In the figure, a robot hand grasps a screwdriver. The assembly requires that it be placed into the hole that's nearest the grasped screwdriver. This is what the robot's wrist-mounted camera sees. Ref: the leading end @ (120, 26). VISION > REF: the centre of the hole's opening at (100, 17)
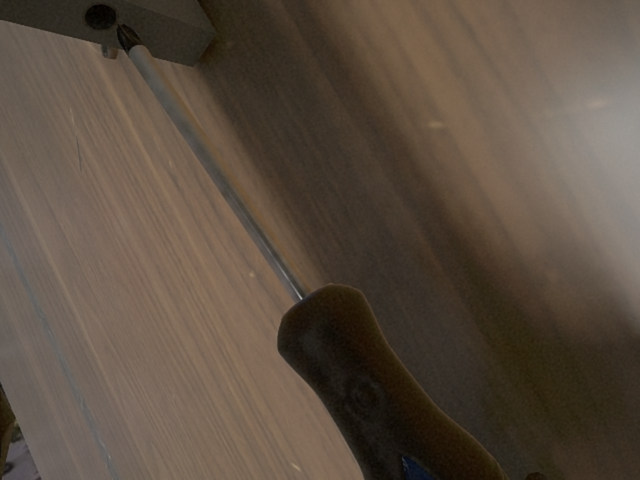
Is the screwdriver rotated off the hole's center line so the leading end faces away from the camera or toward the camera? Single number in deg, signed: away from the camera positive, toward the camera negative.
0.4
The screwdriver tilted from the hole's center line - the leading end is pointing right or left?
Left
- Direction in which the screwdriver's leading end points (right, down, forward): [-0.57, -0.81, 0.14]
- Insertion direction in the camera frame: [-0.51, -0.85, 0.15]
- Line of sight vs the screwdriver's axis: 45.9°
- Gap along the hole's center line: 6 mm
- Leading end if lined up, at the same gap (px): (108, 31)
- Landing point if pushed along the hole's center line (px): (112, 12)
